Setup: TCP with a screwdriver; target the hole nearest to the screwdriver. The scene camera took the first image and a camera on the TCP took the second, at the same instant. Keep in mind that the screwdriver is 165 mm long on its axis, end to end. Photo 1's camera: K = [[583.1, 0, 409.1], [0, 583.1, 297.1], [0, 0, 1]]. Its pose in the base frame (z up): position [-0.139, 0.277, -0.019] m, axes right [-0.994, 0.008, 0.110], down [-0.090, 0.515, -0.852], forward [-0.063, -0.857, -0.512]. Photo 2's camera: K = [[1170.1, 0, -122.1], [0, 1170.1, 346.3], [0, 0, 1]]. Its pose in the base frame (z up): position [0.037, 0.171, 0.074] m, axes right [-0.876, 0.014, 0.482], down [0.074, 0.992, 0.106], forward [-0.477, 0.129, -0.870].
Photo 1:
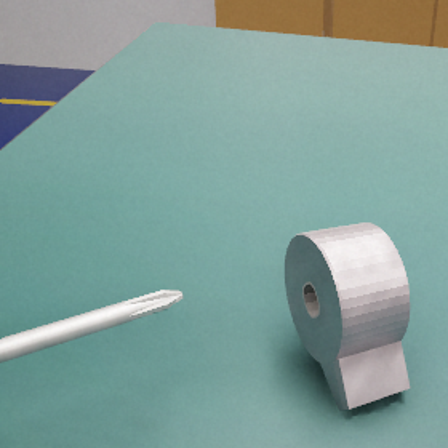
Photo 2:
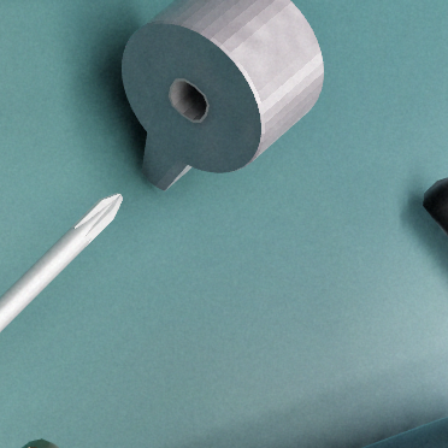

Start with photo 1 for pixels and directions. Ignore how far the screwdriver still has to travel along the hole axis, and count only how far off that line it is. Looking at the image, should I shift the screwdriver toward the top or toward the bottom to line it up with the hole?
Shift it toward the bottom of the image.
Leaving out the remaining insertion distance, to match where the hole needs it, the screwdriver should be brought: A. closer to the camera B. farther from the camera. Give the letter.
B
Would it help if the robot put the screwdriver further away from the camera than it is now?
Yes
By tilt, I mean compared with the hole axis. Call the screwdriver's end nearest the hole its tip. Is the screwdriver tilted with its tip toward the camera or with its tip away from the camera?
It's tilted 3° with its tip away from the camera.
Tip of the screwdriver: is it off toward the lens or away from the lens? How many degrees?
Away from the lens, 3°
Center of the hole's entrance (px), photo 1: (310, 300)
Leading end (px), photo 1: (181, 294)
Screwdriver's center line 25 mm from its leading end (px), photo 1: (48, 336)
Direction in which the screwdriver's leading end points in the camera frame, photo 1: [0.77, -0.31, 0.56]
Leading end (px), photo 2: (119, 195)
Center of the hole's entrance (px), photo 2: (188, 100)
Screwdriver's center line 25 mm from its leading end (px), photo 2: (23, 290)
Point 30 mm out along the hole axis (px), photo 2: (83, 189)
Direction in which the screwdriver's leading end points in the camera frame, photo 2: [0.70, -0.68, 0.23]
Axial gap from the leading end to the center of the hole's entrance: 30.4 mm
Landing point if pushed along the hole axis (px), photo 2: (228, 102)
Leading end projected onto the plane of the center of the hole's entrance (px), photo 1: (314, 268)
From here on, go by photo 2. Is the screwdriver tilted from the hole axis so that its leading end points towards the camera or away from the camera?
Towards
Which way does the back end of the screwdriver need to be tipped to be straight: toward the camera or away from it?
The back end needs to be tipped toward the camera.
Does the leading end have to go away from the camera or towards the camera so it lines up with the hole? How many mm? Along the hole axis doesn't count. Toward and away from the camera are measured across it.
Away, 8.2 mm
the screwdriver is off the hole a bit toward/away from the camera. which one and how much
toward, 8.2 mm
